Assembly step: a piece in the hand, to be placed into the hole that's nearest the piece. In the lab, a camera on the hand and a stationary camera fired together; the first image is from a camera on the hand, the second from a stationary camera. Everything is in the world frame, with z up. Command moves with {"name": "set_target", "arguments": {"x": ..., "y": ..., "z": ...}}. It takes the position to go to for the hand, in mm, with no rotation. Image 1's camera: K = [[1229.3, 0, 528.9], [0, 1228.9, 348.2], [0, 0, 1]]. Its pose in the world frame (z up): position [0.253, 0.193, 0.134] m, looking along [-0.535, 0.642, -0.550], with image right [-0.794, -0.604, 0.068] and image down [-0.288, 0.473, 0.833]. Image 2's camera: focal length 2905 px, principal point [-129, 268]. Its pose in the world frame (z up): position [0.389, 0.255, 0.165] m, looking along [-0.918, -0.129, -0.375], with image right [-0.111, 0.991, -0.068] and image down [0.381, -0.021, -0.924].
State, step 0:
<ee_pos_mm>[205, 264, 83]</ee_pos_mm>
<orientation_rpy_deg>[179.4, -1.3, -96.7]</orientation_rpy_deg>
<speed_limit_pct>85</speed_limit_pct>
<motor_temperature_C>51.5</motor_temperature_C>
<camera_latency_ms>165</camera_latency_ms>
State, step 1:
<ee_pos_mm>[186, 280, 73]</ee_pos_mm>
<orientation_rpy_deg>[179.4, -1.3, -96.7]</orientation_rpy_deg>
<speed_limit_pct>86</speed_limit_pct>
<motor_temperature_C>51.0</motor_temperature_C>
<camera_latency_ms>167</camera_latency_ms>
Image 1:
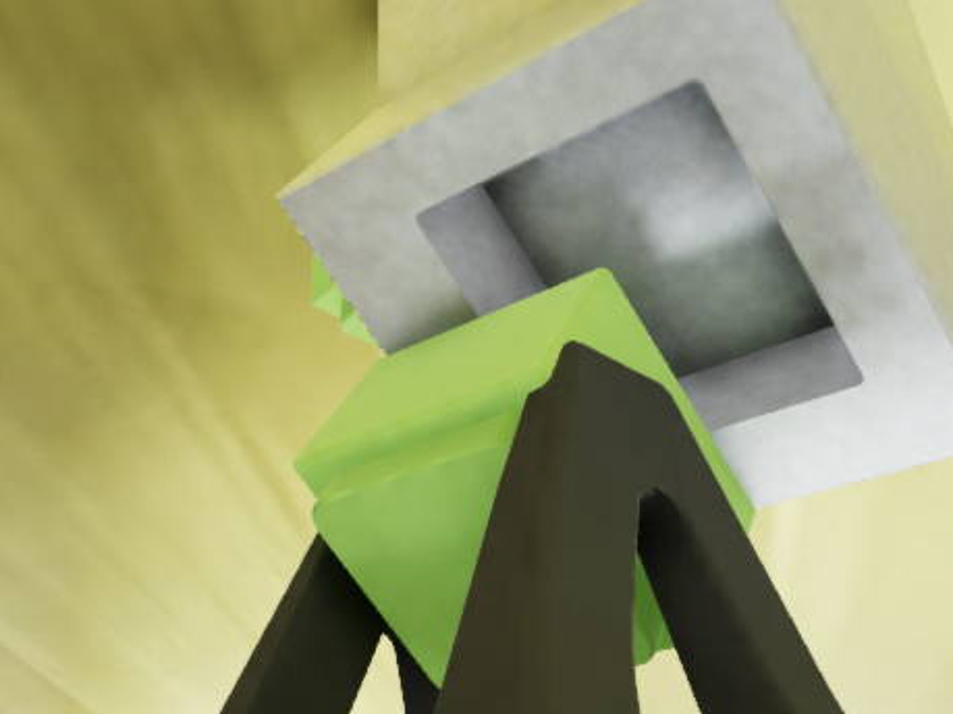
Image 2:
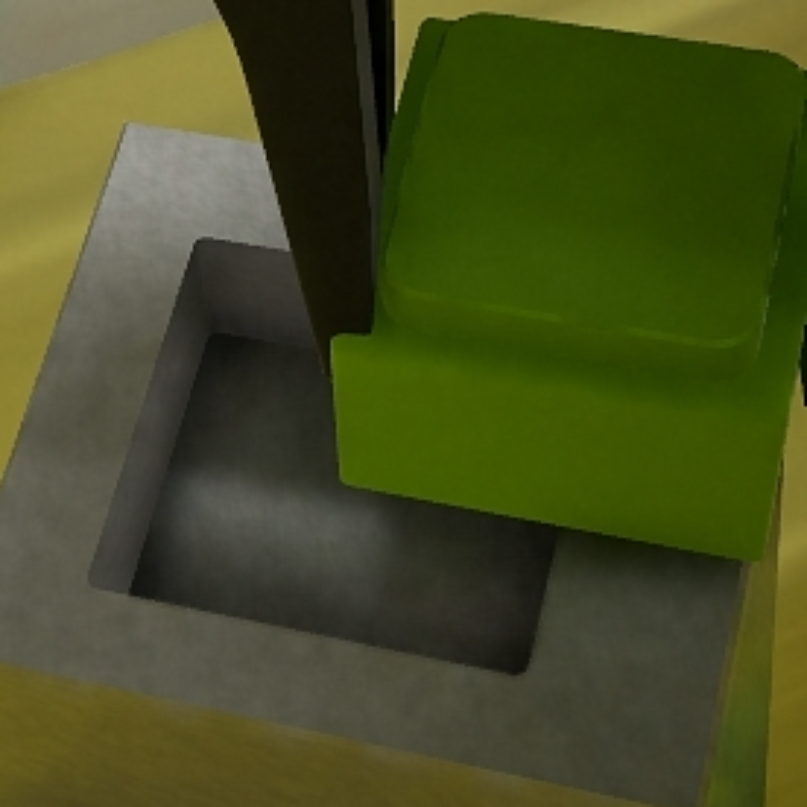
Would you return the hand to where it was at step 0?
{"name": "set_target", "arguments": {"x": 205, "y": 264, "z": 83}}
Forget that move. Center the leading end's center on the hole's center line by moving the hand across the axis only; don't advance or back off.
{"name": "set_target", "arguments": {"x": 191, "y": 262, "z": 68}}
